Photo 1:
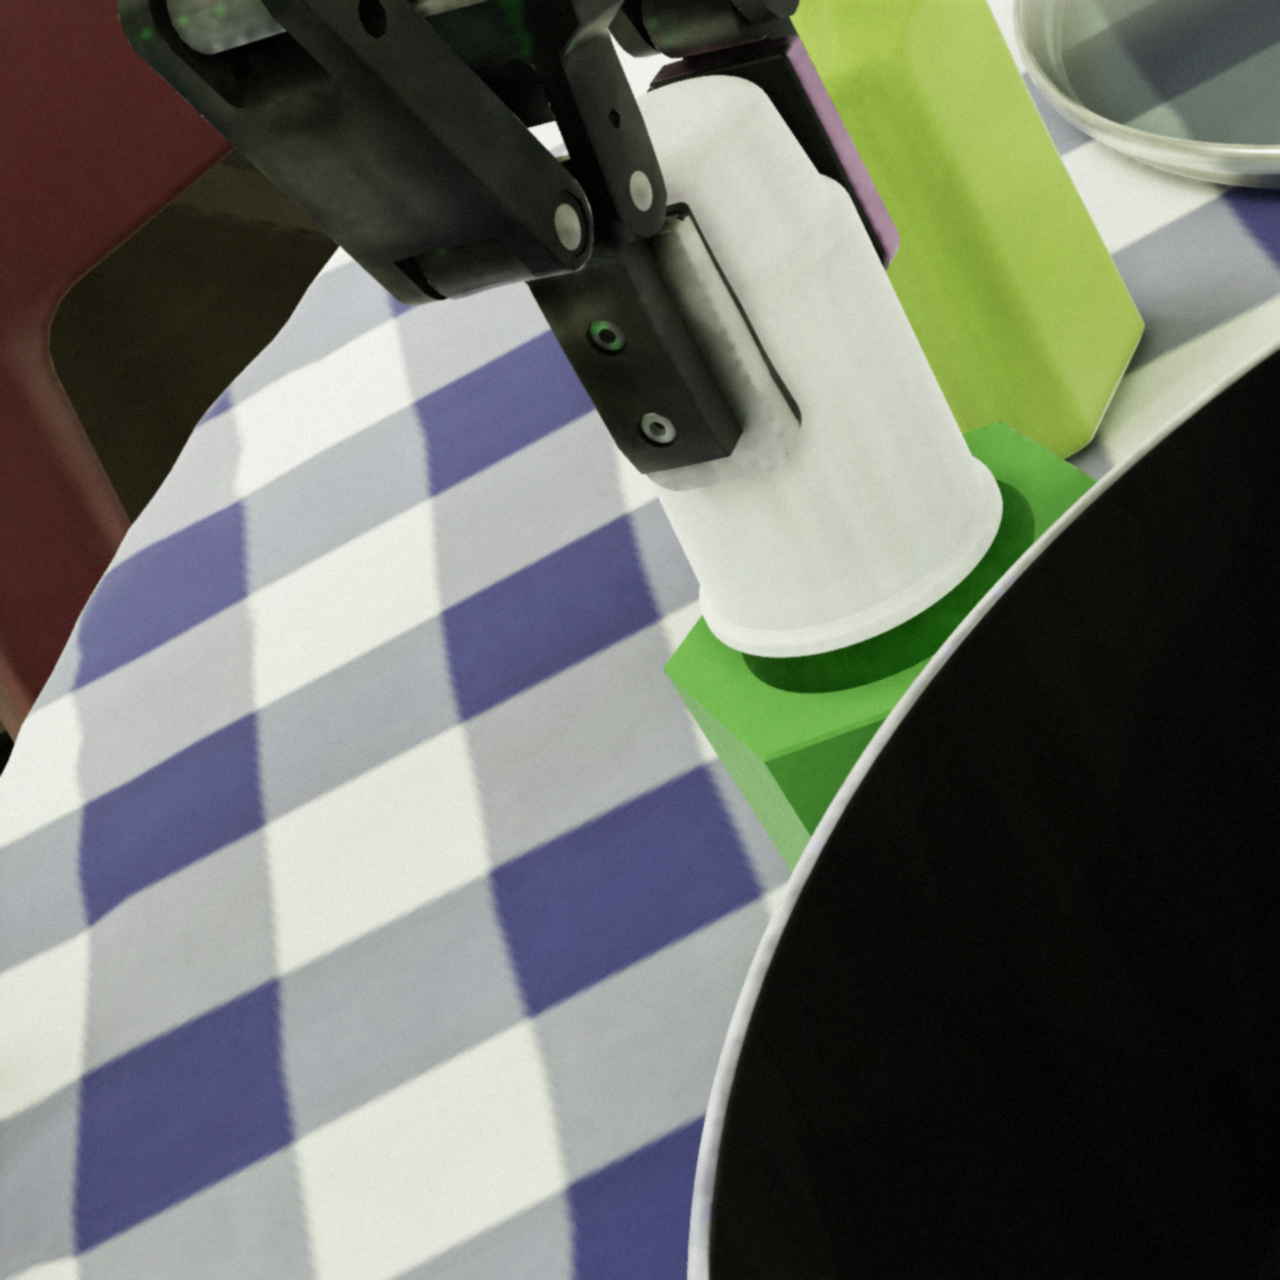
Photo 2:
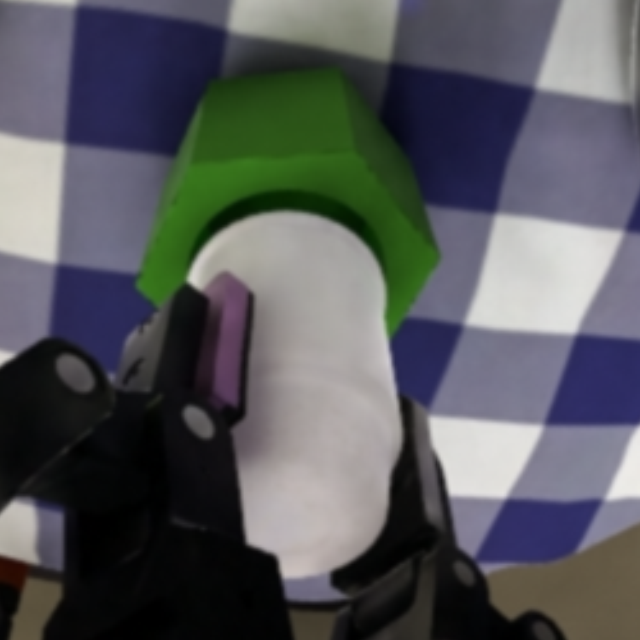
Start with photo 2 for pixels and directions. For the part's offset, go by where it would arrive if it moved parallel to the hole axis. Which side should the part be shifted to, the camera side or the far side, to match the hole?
The camera side, 2.1 mm.
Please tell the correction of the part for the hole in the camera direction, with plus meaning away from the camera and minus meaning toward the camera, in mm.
-2.1 mm
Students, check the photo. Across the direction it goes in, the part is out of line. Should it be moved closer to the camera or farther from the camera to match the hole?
Closer
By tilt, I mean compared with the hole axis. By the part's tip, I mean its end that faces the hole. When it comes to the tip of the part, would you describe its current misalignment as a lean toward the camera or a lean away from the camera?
Away
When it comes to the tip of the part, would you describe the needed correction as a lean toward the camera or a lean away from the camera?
Toward
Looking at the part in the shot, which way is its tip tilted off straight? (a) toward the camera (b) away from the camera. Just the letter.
b
